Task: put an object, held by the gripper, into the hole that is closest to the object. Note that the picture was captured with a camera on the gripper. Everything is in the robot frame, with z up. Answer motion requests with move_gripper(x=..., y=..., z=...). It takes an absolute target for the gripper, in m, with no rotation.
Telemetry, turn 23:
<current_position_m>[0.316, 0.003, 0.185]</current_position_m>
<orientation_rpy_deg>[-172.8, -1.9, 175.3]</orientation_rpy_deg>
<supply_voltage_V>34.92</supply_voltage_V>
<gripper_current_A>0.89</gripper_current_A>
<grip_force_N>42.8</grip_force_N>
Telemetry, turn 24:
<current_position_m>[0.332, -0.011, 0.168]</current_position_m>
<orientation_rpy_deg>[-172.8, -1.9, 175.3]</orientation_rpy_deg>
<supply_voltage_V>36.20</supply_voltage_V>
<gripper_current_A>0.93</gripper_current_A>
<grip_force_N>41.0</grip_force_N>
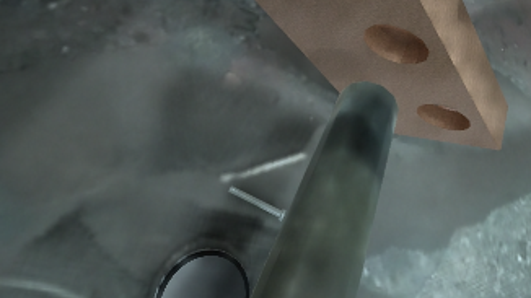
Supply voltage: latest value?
36.20 V

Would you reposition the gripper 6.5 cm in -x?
move_gripper(x=0.267, y=-0.011, z=0.168)

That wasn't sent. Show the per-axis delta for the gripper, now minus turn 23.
[0.016, -0.014, -0.017]
